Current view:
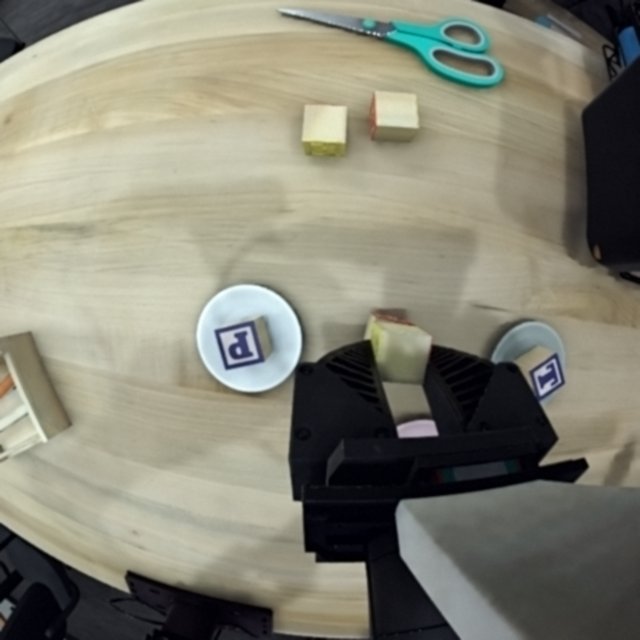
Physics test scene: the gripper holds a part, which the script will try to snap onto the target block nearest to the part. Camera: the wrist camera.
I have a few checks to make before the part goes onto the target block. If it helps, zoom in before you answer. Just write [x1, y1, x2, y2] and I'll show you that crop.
[360, 300, 460, 400]
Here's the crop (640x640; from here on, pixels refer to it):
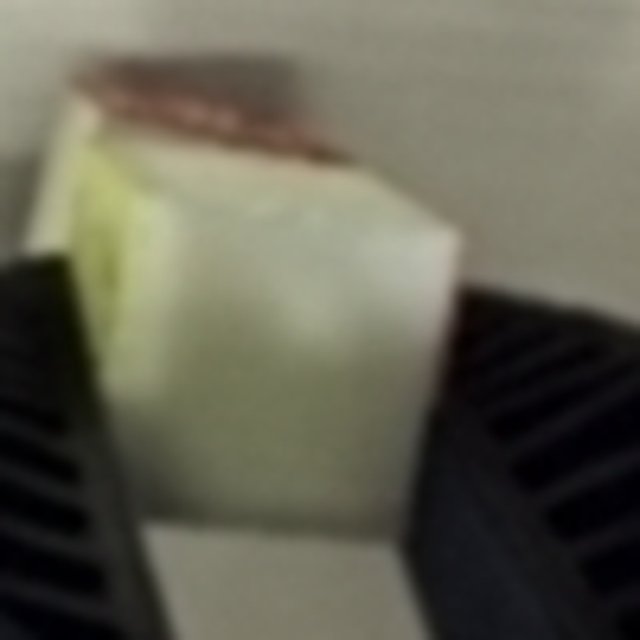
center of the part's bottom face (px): [205, 295]
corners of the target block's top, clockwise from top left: [97, 101], [367, 164], [293, 443], [26, 386]
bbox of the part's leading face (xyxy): [35, 134, 373, 448]
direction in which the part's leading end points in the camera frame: [-0.01, -0.17, 0.99]
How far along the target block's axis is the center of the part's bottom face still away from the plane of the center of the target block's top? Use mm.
Can't tell exactly when looking along the axis: probably 1 to 24 mm. A look from the side would help.
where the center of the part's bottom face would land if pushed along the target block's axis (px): [191, 278]
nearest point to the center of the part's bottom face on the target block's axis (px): [213, 294]
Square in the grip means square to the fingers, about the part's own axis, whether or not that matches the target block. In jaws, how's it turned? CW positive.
+6°
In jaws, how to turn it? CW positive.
-6°
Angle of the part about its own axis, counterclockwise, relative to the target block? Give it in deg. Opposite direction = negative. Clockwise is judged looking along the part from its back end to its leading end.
5
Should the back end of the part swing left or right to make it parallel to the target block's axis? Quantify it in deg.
3° left
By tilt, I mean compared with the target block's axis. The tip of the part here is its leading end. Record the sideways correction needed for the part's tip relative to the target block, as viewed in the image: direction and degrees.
Right, 3°
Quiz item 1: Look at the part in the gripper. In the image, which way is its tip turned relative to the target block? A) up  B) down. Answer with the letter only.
A
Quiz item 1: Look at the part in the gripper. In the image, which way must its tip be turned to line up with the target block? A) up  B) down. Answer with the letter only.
B
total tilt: 4°
